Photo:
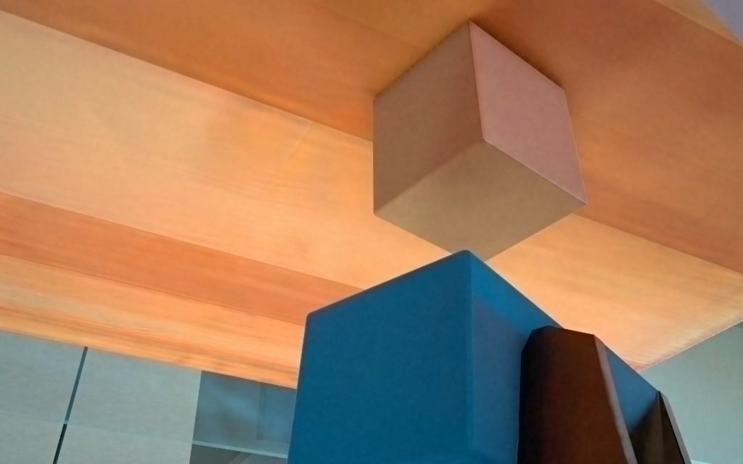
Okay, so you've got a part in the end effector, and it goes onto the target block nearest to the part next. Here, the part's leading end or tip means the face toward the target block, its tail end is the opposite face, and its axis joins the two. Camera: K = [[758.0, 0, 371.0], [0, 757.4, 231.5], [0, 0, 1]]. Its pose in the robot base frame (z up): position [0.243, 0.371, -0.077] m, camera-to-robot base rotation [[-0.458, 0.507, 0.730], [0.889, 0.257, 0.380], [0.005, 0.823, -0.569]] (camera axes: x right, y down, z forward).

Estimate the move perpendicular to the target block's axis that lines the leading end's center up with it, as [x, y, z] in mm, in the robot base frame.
[0.9, 0.7, 0.0]
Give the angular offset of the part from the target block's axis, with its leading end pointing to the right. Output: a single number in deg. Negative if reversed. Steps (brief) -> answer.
Leading end at (496, 361)
10 mm back along its center line: (498, 419)
If it were straight, that would be at (502, 420)
The difference has a component of 3.9 px to the left
At about 6.46 px/mm, that's 3.9 / 6.46 = 0.6 mm
Its tail end leans asin(0.6 / 10) = 3° that way, so its leading end points to the right
Final answer: 3
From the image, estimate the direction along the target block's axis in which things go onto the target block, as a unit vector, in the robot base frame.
[0.00, 0.00, -1.00]
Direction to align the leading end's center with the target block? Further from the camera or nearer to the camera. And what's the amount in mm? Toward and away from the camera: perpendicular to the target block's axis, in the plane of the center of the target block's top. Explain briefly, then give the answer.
Leading end at (496, 361), target block at (479, 210)
Gap along the axis ≈ 31.8 mm
Pushed straight on, it lands at (479, 206)
Its miss has a component of 3.6 px nearer to the camera
Scale that way ≈ 3.11 px/mm
Offset = 3.6 / 3.11 = 1.2 mm
Final answer: Further, 1.2 mm
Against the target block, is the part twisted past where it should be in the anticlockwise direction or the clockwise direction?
clockwise
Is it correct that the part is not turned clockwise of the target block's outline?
No
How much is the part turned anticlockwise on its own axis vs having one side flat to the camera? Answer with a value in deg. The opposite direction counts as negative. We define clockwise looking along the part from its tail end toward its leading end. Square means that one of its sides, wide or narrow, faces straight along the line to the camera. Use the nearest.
32
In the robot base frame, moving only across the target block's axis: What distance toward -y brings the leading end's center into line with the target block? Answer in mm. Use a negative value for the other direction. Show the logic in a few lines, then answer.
Move to the right ≈ -0.1 mm, along [-0.61, 0.79, 0.00]
Move further from the camera ≈ 1.2 mm, along [0.79, 0.61, 0.00]
y: -0.1 × 0.79 + 1.2 × 0.61 = 0.7 mm
Final answer: -0.7
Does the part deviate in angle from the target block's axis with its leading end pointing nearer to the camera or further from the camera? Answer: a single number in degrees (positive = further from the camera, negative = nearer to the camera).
3
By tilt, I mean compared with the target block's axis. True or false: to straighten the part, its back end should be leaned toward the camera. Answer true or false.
false
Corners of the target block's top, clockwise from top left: (369, 215), (483, 136), (591, 204), (477, 268)
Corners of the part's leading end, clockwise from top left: (304, 310), (466, 243), (661, 405), (516, 439)
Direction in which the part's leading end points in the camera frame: [0.06, -0.80, 0.60]
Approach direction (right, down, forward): [-0.01, -0.82, 0.57]
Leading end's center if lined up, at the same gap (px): (496, 364)
